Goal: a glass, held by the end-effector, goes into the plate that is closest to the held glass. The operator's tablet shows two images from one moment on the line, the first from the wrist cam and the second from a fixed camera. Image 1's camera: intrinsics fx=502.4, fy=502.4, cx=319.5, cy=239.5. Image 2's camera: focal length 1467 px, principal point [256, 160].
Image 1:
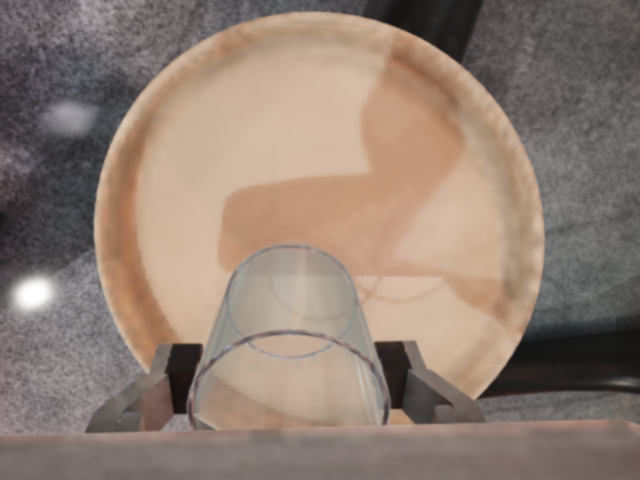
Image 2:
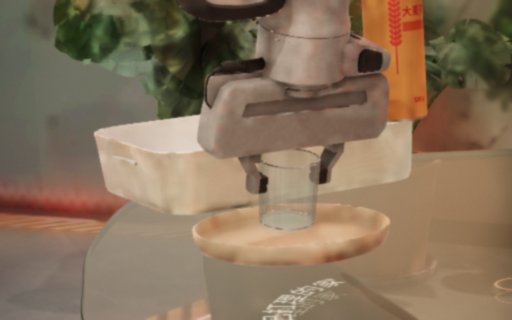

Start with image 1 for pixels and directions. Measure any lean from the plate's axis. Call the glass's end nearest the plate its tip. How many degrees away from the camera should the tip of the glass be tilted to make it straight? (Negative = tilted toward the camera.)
10°

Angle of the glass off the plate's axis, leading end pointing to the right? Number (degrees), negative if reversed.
1

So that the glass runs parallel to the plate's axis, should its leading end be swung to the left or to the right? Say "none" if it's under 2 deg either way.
none

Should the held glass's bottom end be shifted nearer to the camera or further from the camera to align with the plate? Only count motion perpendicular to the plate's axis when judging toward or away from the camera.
Nearer
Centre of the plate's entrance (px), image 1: [324, 259]
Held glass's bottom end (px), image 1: [291, 299]
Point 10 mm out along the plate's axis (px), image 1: [325, 266]
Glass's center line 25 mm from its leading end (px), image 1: [291, 331]
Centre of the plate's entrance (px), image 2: [290, 224]
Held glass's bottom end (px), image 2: [286, 224]
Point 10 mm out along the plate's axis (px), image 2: [289, 214]
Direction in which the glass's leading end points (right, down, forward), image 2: [-0.03, 0.95, 0.32]
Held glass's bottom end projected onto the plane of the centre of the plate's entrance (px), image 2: [287, 228]
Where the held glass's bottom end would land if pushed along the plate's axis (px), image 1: [291, 295]
